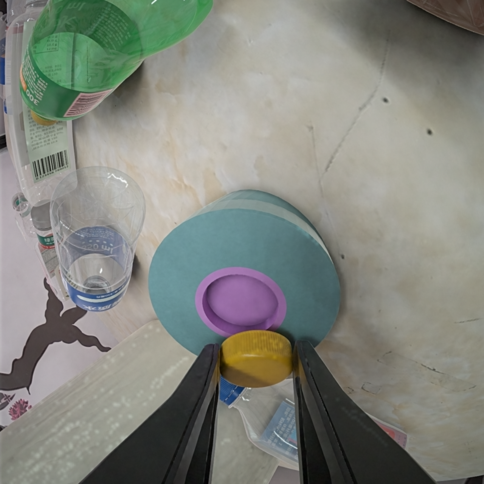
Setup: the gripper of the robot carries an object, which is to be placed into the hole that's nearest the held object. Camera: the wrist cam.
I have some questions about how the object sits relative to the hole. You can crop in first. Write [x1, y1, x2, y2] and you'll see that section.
[140, 220, 330, 410]
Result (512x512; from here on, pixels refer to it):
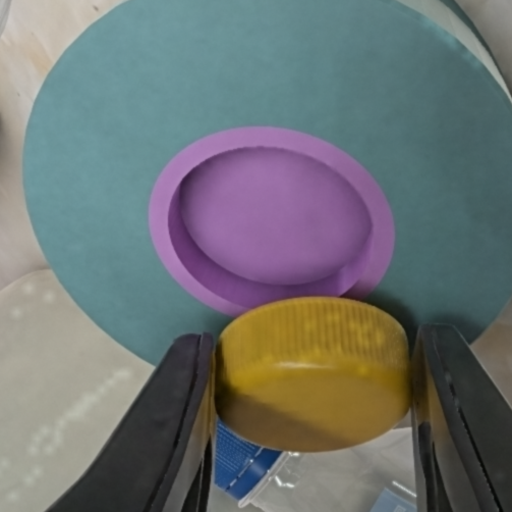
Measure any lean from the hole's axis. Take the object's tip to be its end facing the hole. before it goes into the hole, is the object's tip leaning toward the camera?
yes
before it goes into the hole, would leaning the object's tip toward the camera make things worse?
yes
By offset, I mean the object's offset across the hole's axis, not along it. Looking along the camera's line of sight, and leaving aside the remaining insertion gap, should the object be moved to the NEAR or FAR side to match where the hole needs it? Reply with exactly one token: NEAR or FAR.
NEAR
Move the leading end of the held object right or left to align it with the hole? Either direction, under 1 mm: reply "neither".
left
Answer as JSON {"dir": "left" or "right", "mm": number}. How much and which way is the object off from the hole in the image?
{"dir": "right", "mm": 9.4}
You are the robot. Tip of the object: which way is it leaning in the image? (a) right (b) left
b
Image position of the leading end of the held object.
(311, 354)
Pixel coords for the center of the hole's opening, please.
(268, 236)
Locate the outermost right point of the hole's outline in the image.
(372, 252)
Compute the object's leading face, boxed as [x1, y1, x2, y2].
[215, 295, 406, 400]
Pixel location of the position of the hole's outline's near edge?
(280, 147)
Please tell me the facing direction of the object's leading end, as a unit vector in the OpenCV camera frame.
[0.00, -0.51, 0.86]
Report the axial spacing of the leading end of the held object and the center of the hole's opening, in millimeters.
6.3 mm
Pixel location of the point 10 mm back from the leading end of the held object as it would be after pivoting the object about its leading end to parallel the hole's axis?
(305, 402)
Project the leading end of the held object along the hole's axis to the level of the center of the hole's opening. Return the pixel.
(315, 326)
